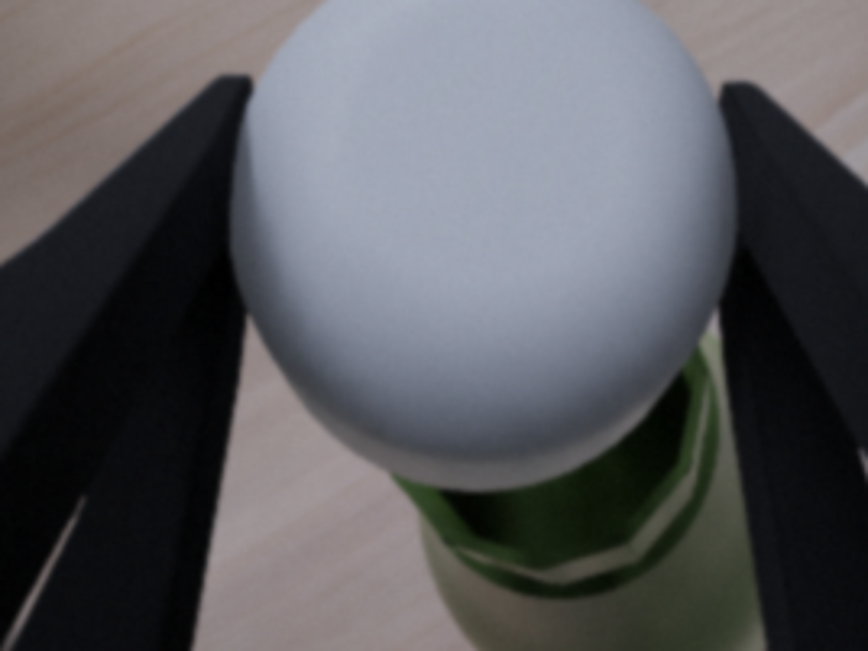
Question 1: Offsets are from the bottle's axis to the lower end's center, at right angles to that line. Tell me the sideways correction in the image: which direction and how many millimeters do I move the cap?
Right, 2.6 mm
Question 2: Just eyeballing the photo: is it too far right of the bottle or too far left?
It's too far left.
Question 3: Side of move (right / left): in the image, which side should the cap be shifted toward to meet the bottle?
Right
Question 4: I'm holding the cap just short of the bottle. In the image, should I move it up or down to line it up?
down
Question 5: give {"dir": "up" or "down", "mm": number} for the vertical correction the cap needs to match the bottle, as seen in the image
{"dir": "down", "mm": 7.4}
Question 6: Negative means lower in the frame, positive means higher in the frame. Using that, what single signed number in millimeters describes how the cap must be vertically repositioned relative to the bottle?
-7.4 mm
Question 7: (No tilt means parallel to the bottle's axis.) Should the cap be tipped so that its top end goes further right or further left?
left
